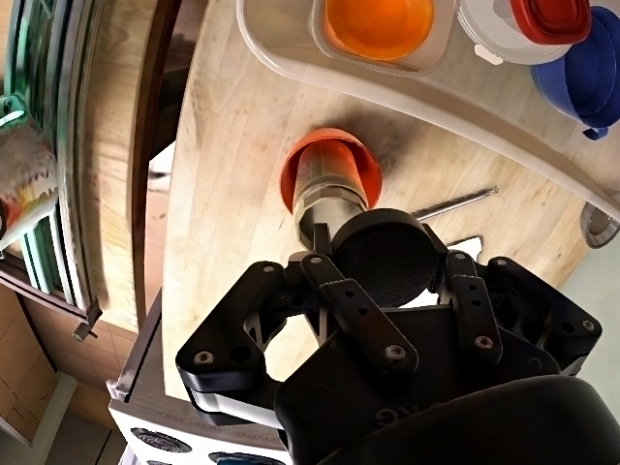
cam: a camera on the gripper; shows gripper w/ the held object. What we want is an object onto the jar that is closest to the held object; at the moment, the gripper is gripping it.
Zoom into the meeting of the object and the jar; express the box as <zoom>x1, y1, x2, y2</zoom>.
<zoom>250, 60, 530, 340</zoom>
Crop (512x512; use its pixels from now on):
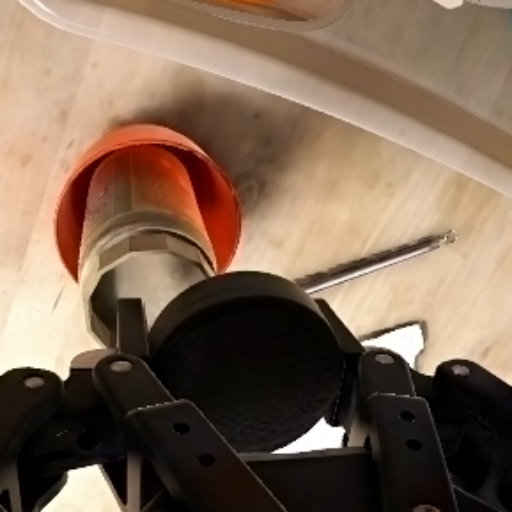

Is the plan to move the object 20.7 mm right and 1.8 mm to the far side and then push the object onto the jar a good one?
Not yet. That move goes the wrong way. Tilt the object's tail end 4° to the far side, pivoting on its leading end. Move the object 20.7 mm left and 1.8 mm to the far side. Then push it straight on.

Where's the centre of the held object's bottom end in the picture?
[236, 354]

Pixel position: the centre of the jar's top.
[152, 311]

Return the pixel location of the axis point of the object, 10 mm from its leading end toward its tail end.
[244, 376]

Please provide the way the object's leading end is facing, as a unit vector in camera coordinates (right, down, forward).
[0.00, -0.48, 0.88]

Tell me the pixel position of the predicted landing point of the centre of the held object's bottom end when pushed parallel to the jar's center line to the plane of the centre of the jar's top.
[217, 291]

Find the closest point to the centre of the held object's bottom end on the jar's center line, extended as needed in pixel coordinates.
[160, 376]
